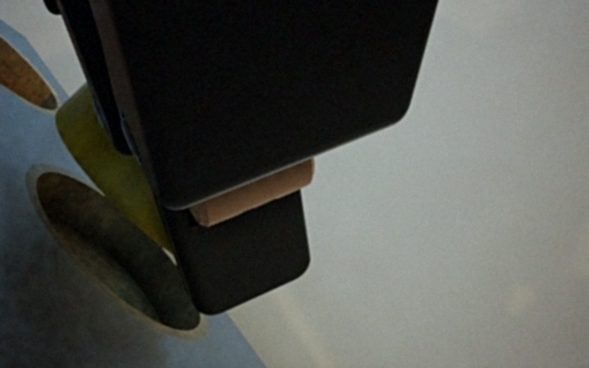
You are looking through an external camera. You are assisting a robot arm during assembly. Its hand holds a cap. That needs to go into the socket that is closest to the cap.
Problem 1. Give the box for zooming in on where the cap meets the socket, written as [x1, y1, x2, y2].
[0, 8, 360, 368]
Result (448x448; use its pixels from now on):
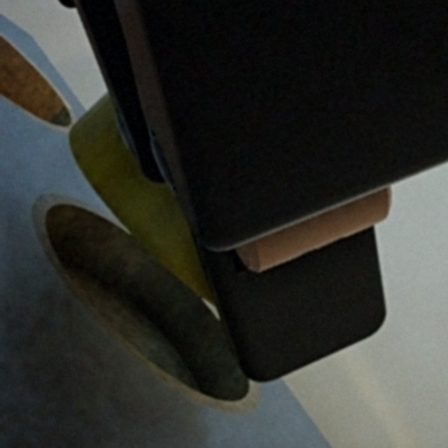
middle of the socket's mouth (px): (154, 299)
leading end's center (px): (174, 232)
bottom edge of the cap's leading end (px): (272, 329)
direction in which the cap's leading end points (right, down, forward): [-0.73, 0.69, 0.04]
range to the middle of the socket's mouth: 13.2 cm
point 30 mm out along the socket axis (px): (287, 169)
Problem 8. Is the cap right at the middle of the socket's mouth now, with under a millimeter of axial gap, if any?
no
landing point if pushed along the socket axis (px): (118, 287)
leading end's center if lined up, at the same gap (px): (206, 248)
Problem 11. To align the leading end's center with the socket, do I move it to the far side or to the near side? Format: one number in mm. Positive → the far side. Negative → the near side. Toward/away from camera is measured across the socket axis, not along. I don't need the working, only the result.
7.5
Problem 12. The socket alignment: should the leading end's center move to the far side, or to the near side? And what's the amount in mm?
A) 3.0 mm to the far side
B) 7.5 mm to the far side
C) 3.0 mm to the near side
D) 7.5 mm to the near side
B
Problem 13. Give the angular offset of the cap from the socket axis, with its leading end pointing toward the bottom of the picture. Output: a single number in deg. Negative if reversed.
-0.5
